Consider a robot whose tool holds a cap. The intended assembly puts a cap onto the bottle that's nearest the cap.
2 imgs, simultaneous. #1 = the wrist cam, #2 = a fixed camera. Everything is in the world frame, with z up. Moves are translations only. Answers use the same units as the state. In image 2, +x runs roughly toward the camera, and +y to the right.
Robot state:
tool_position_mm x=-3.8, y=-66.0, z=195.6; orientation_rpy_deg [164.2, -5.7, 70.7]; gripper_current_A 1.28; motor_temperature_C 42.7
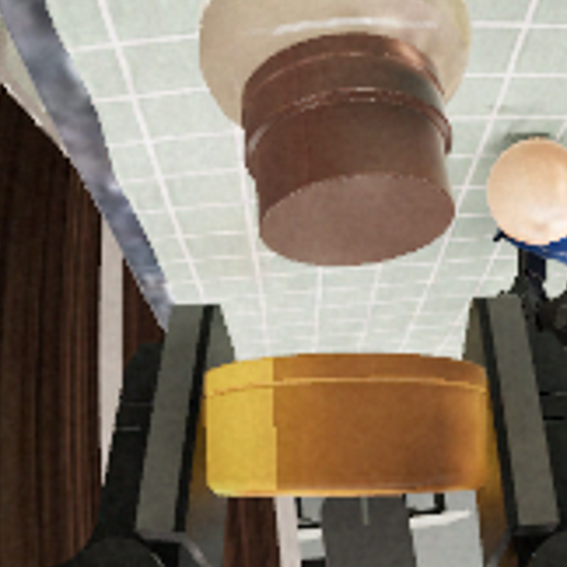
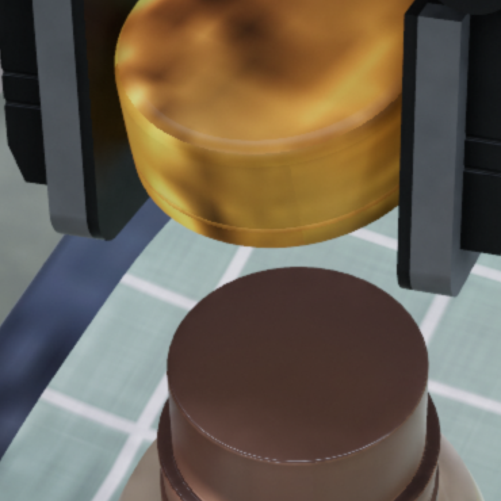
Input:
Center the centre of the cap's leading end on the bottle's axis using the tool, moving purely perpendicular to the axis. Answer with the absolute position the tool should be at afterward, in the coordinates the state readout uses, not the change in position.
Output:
x=8.9, y=-65.2, z=195.6
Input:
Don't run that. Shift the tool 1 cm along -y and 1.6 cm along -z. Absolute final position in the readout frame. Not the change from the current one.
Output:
x=-3.8, y=-76.0, z=179.6
